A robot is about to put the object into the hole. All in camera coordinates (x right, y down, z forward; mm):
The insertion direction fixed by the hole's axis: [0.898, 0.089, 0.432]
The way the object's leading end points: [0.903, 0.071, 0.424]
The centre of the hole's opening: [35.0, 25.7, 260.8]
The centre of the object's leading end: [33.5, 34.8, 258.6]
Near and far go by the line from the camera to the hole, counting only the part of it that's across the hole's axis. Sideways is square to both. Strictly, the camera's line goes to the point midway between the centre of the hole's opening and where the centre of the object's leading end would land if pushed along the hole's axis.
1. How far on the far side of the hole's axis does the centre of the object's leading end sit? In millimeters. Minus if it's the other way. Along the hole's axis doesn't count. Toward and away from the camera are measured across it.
-0.6

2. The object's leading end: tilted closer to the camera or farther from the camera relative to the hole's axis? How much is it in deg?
Closer, 1 degree

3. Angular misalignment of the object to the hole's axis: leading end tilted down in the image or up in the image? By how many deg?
Up, 1 degree

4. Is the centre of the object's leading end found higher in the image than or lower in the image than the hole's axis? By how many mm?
Lower, 9.3 mm
